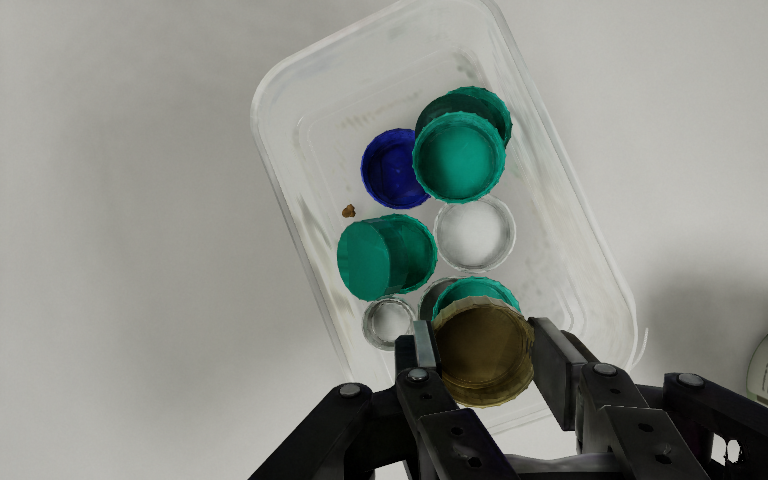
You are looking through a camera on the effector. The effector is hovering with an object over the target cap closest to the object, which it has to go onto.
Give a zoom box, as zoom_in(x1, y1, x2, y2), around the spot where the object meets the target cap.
zoom_in(380, 250, 570, 440)
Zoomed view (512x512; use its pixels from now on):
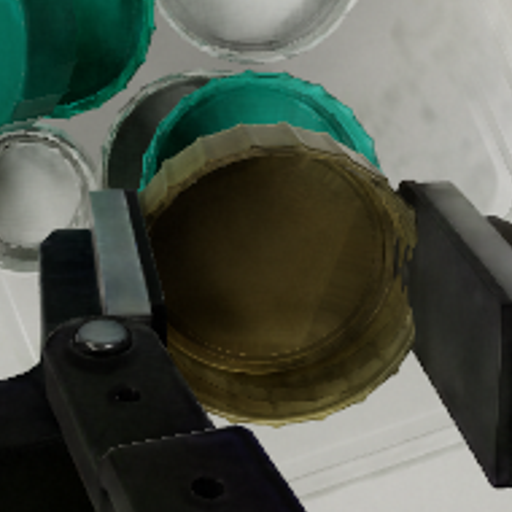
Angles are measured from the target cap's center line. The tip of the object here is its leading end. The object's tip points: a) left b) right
a
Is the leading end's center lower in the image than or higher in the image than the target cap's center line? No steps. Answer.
Lower
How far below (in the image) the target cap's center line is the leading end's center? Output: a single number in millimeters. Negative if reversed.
3.3
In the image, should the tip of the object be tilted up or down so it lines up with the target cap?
down
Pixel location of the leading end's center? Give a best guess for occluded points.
x=261, y=252
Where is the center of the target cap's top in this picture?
x=261, y=193
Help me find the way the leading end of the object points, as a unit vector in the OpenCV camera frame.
[0.02, -0.21, 0.98]
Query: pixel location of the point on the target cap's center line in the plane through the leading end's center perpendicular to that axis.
x=278, y=229
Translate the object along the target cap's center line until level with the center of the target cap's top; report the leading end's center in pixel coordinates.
x=247, y=212
